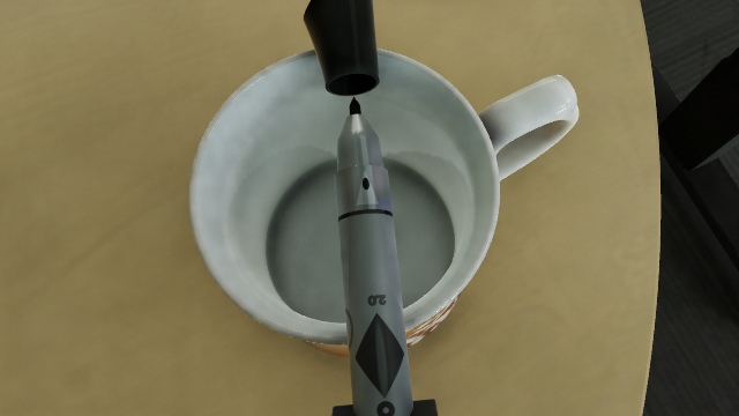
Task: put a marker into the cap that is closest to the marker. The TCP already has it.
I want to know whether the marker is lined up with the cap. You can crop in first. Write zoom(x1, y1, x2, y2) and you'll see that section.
zoom(280, 10, 450, 180)
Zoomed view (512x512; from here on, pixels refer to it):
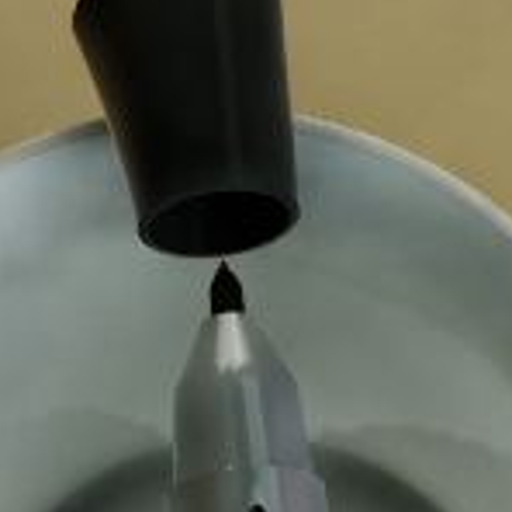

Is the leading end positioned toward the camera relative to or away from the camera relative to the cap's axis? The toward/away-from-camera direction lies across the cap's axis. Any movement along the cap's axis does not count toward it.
Toward

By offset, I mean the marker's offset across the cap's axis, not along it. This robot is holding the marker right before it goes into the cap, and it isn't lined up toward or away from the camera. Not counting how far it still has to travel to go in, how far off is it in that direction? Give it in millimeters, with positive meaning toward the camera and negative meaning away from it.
+2 mm

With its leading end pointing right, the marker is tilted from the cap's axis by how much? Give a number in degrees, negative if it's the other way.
1
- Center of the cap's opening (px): (219, 223)
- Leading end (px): (222, 258)
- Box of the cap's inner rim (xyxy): [147, 190, 289, 254]
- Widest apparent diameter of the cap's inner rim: 142 px
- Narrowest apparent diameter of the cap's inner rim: 62 px
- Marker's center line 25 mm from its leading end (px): (245, 504)
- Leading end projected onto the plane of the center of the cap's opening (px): (218, 216)
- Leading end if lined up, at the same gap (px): (223, 265)
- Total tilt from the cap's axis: 2 deg
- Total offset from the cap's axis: 2 mm
